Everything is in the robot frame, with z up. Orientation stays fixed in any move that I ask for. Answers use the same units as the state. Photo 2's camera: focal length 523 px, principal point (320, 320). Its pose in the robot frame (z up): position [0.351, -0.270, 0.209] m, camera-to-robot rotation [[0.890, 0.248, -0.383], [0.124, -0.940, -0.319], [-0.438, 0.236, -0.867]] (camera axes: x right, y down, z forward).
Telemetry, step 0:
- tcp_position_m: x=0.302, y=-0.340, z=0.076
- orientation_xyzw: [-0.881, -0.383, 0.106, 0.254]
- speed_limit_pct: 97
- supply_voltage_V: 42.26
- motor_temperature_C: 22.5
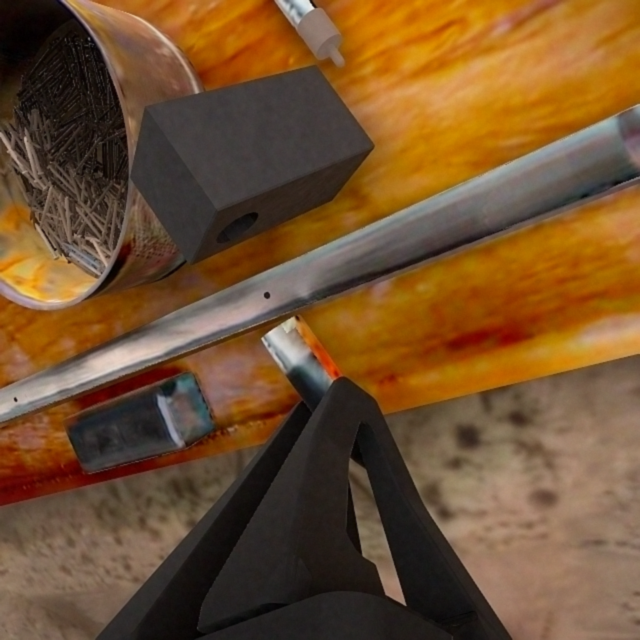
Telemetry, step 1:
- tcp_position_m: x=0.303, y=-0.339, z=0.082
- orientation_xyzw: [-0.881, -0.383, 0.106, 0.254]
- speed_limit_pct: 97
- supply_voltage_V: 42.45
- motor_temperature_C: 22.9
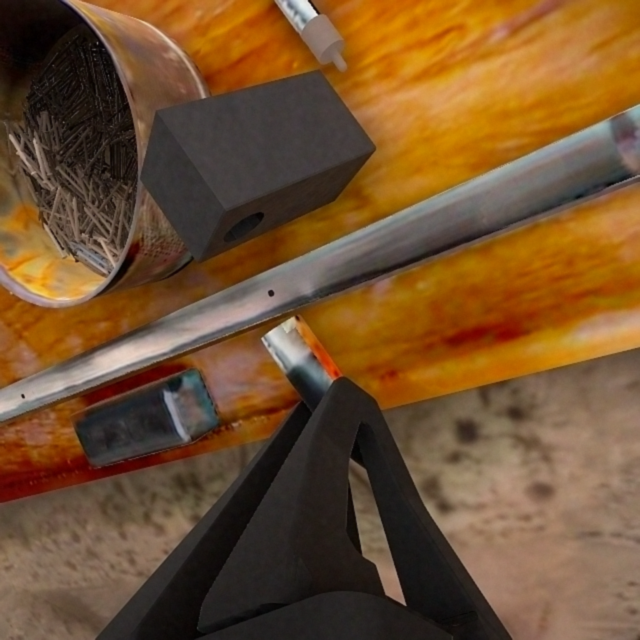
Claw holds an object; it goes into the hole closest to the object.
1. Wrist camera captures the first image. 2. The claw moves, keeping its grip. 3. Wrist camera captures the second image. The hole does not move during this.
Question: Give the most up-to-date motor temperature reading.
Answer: 22.9 C
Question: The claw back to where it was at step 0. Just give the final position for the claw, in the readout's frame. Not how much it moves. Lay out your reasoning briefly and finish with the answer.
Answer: Now at x=0.303, y=-0.339, z=0.082
Move by x=-0.001, y=-0.001, z=-0.006
x: 0.303 - 0.001 = 0.302
y: -0.339 - 0.001 = -0.340
z: 0.082 - 0.006 = 0.076
So: x=0.302, y=-0.340, z=0.076
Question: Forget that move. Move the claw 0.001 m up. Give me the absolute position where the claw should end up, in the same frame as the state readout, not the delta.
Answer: x=0.303, y=-0.339, z=0.083
